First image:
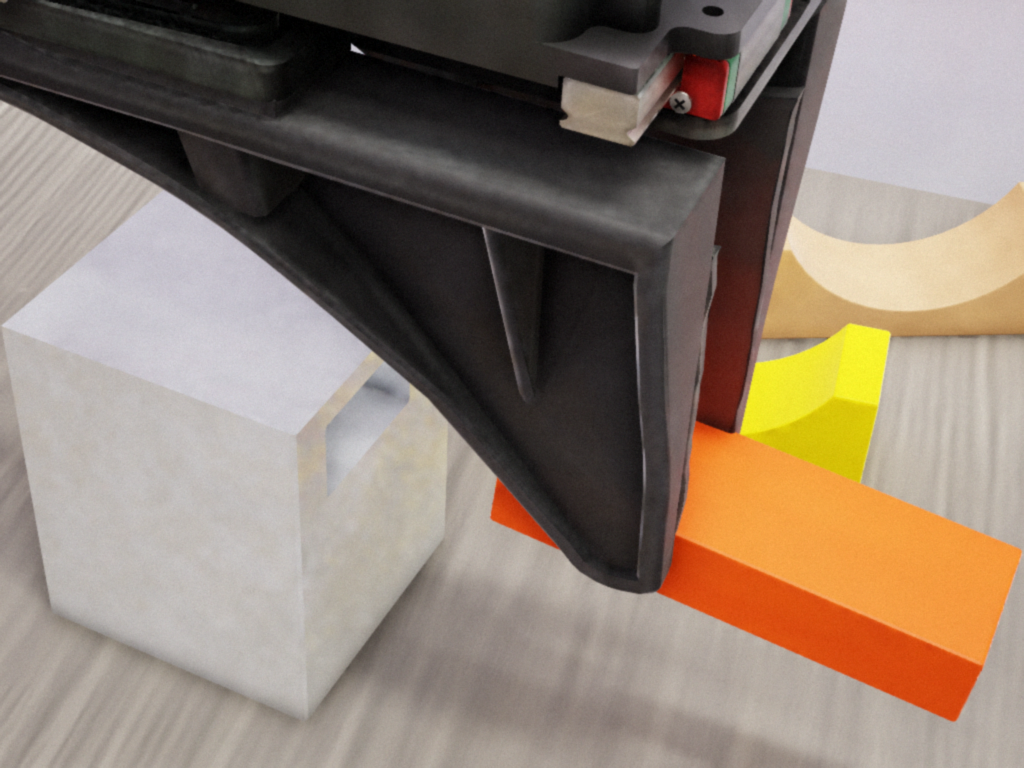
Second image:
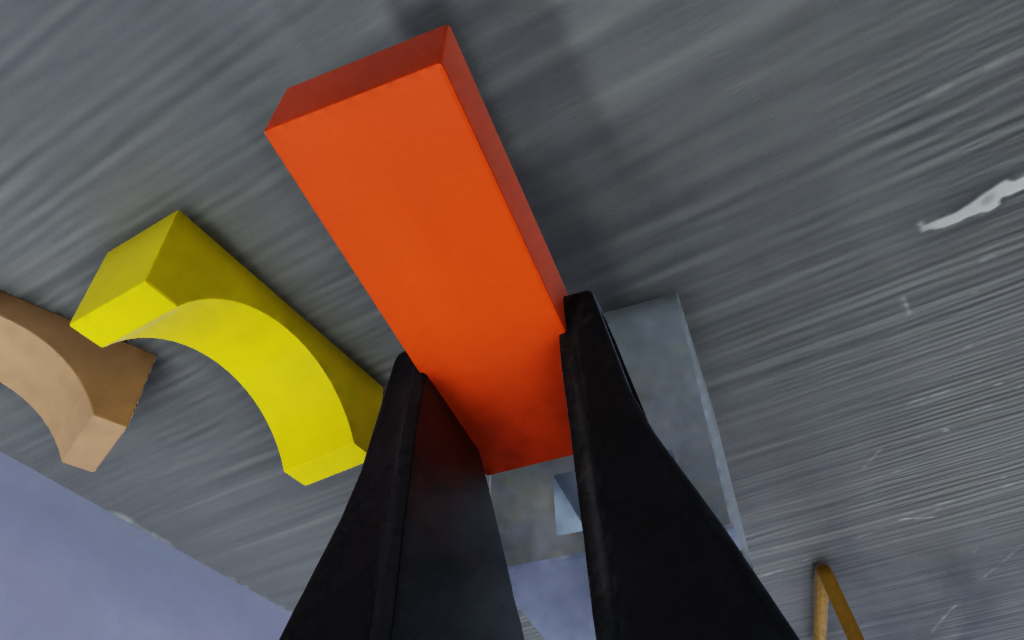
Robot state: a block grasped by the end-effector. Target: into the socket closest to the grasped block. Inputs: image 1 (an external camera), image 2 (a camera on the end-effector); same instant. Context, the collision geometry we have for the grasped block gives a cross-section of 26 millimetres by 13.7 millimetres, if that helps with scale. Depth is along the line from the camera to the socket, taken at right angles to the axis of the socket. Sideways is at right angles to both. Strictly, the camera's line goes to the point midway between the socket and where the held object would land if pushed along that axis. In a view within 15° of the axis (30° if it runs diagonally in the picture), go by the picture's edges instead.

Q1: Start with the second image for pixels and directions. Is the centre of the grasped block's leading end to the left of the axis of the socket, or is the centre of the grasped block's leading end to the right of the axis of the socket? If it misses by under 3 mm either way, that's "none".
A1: Left

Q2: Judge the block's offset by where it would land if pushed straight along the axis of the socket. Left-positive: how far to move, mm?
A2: -6.0 mm

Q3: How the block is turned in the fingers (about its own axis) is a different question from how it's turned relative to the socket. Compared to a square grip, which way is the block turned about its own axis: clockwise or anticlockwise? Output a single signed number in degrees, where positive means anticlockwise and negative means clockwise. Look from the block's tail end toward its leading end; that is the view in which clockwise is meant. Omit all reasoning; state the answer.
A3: 1

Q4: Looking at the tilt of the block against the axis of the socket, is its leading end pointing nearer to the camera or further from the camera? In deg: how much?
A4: 5° nearer

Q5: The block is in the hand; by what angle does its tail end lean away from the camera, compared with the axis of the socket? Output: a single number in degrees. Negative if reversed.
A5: 5
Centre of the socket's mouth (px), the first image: (369, 413)
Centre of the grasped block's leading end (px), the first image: (528, 439)
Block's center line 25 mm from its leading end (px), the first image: (673, 501)
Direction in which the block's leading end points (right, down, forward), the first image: [-0.90, -0.37, 0.24]
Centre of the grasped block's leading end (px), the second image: (549, 433)
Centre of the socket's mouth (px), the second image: (615, 492)
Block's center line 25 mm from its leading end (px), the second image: (500, 343)
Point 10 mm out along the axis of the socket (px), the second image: (602, 467)
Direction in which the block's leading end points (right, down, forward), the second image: [0.37, 0.71, 0.60]
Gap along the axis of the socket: 25.4 mm
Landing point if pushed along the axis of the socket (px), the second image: (587, 499)
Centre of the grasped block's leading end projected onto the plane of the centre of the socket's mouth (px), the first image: (388, 389)
